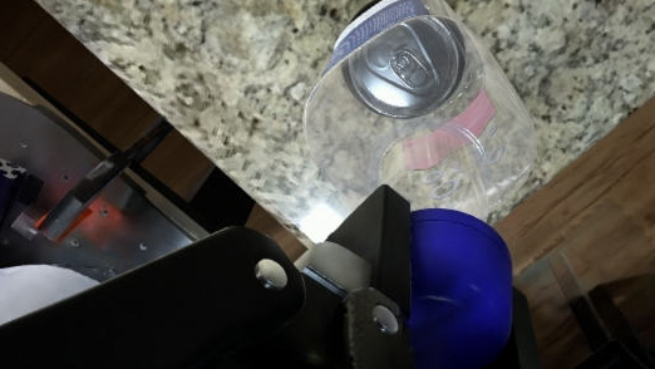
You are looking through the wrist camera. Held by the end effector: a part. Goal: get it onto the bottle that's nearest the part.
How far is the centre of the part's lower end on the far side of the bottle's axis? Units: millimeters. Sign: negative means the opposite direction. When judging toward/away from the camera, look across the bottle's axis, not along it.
7.6
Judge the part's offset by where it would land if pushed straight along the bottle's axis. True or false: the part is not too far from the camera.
False
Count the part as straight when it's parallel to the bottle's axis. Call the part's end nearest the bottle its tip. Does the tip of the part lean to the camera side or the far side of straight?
It leans to the camera side, by 12°.
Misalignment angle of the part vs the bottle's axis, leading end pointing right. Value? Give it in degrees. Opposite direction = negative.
10
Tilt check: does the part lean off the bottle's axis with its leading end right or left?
Right
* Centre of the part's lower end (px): (439, 264)
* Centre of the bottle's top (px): (434, 209)
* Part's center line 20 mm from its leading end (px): (432, 335)
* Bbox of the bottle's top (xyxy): [379, 157, 488, 258]
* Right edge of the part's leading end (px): (511, 260)
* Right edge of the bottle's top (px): (489, 199)
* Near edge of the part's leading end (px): (426, 207)
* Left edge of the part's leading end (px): (371, 268)
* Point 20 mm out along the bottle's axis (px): (441, 250)
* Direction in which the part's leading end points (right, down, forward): [0.11, -0.54, 0.83]
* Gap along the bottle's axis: 11.9 mm
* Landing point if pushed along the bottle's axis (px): (435, 239)
